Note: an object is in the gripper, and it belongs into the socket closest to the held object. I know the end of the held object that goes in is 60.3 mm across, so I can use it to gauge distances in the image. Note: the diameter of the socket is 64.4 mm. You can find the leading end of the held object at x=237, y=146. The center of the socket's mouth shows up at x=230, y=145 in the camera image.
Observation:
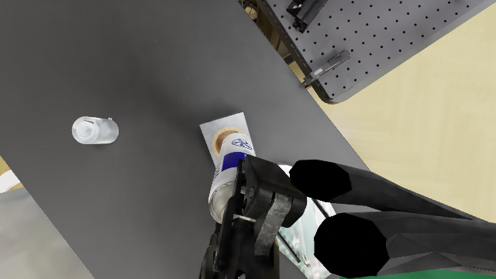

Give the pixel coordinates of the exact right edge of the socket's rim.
x=245, y=146
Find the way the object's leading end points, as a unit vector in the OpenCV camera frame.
[-0.07, -0.32, 0.95]
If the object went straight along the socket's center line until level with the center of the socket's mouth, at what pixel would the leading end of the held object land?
x=237, y=143
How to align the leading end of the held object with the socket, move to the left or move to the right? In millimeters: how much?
left, 13.1 mm
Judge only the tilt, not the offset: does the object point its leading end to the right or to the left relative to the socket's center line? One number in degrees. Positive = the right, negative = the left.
-1
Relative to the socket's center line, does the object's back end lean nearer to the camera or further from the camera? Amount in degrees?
further, 1 degree
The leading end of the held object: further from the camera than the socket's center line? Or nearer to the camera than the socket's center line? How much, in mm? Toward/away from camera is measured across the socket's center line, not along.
Unclear from this view: somewhere between 8.0 mm nearer and 2.0 mm further. I'd look again from closer, or from another side.
